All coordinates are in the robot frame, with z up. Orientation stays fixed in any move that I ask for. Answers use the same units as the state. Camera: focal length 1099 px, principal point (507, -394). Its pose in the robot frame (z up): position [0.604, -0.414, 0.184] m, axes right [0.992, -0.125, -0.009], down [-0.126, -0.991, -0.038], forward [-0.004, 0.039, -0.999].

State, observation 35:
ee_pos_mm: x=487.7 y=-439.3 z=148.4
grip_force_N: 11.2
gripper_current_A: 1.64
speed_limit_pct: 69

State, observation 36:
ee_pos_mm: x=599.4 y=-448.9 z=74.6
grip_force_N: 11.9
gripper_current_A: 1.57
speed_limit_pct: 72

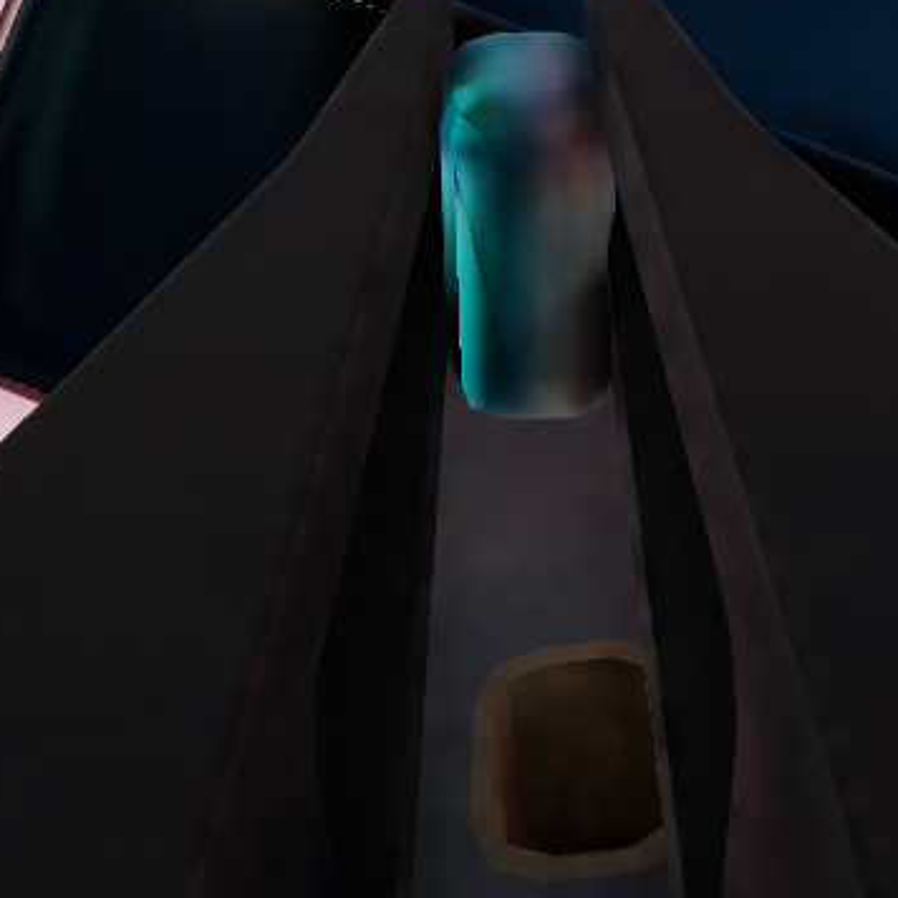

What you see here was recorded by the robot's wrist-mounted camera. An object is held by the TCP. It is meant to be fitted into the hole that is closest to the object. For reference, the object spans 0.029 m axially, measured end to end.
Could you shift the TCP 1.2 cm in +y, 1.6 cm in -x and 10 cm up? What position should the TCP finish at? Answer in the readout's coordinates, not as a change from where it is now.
x=583.4 y=-436.9 z=174.6
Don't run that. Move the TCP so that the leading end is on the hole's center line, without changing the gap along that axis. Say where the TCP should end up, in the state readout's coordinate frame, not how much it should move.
x=599.2 y=-448.9 z=74.5
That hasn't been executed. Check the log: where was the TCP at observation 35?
x=487.7 y=-439.3 z=148.4
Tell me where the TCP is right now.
x=599.4 y=-448.9 z=74.6
